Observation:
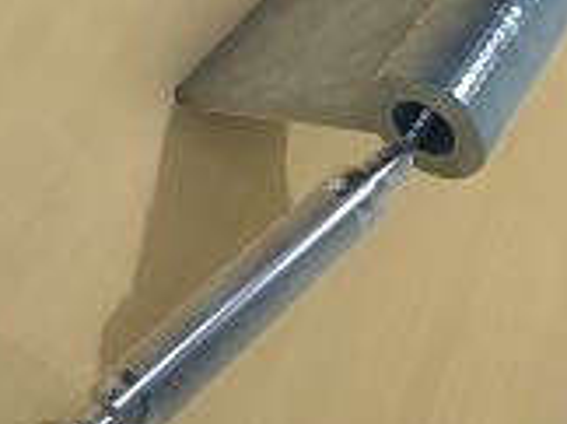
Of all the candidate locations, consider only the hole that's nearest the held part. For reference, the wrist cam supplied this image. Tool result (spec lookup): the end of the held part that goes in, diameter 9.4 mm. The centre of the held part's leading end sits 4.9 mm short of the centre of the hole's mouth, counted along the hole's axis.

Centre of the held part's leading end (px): [414, 143]
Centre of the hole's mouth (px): [423, 128]
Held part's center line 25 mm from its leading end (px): [299, 249]
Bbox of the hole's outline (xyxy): [392, 100, 455, 155]
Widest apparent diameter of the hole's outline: 73 px
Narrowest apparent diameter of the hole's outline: 41 px
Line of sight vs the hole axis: 54.7°
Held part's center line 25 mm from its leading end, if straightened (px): [325, 269]
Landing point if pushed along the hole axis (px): [429, 121]
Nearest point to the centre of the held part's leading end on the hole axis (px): [408, 150]
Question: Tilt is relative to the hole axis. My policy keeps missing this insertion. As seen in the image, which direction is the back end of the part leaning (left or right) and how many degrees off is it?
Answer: Left, 10.3 degrees
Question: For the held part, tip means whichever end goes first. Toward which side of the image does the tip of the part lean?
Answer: Right
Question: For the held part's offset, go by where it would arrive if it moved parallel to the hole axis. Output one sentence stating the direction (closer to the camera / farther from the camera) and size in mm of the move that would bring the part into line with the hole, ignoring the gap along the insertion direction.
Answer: Move it 2.4 mm farther from the camera.
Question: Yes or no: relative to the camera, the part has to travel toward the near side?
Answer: No
